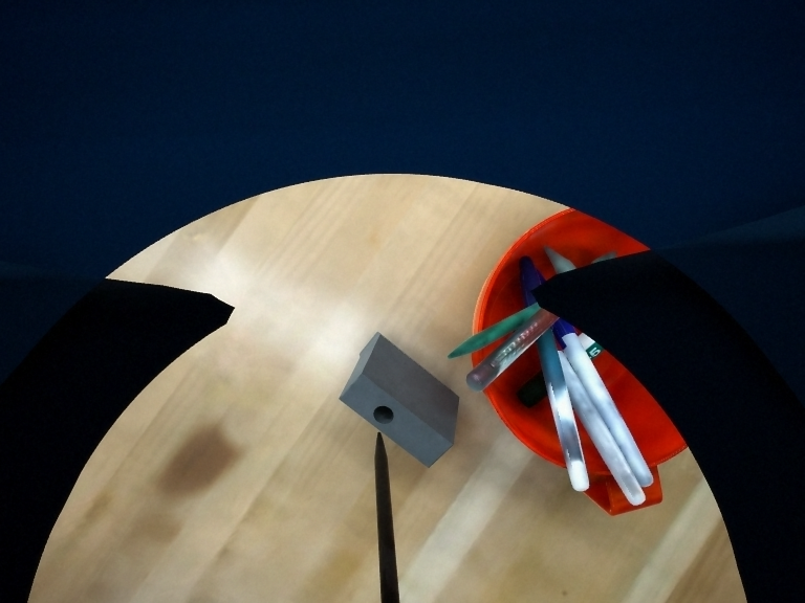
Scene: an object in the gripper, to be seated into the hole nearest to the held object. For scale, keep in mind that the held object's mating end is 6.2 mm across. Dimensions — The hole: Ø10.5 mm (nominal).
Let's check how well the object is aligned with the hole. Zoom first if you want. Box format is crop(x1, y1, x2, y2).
crop(330, 380, 440, 490)
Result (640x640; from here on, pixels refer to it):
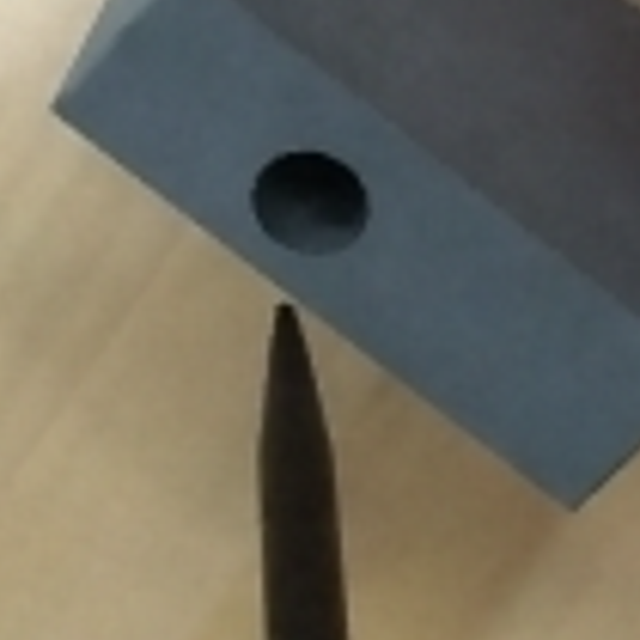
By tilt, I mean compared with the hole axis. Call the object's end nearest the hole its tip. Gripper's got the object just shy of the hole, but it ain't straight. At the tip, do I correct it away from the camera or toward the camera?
Toward
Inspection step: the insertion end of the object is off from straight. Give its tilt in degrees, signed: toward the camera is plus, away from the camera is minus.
-4°
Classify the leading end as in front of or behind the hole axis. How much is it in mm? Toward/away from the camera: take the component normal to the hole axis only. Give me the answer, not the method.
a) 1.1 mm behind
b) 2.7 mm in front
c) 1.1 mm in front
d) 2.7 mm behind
d
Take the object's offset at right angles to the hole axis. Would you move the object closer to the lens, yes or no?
Yes
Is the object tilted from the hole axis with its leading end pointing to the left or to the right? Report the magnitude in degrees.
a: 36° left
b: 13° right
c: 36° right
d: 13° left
d
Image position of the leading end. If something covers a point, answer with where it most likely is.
(285, 310)
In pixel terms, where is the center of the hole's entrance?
(310, 203)
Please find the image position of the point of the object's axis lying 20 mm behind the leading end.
(294, 453)
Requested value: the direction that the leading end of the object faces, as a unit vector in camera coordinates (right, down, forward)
[-0.08, -0.35, 0.93]
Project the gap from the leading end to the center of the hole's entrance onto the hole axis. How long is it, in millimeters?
12.2 mm
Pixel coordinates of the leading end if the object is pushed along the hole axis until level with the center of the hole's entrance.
(312, 231)
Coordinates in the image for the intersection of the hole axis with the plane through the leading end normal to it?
(283, 281)
